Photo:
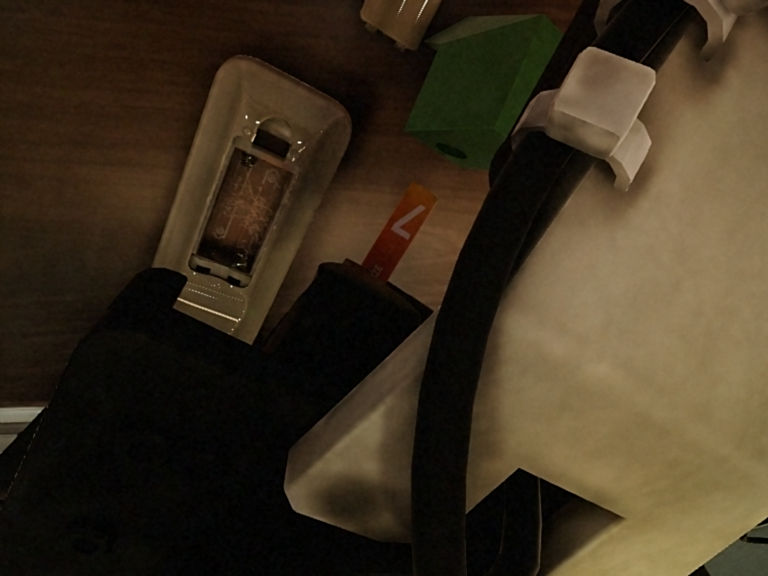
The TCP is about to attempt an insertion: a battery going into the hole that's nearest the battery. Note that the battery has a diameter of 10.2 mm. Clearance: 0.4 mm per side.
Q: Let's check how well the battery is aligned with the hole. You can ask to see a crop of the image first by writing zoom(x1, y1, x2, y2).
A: zoom(300, 40, 550, 290)
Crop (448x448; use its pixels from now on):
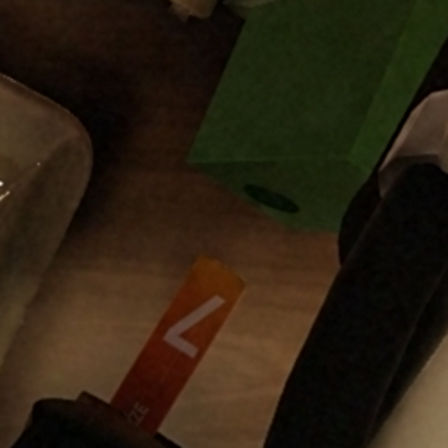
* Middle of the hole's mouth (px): [271, 199]
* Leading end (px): [225, 269]
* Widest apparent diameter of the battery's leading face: 57 px
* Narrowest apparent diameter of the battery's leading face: 6 px
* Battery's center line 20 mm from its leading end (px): [165, 364]
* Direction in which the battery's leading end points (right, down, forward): [0.53, -0.84, -0.12]
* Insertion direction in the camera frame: [0.40, -0.92, -0.06]
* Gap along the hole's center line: 14.9 mm
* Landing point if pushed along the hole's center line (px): [258, 190]

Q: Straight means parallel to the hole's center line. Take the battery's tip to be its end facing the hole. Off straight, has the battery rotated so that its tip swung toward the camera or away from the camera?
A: Toward the camera

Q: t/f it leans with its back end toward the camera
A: false

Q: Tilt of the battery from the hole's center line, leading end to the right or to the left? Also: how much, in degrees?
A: 9 deg right

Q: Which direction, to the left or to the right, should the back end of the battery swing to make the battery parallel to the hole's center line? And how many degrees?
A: 9 deg right
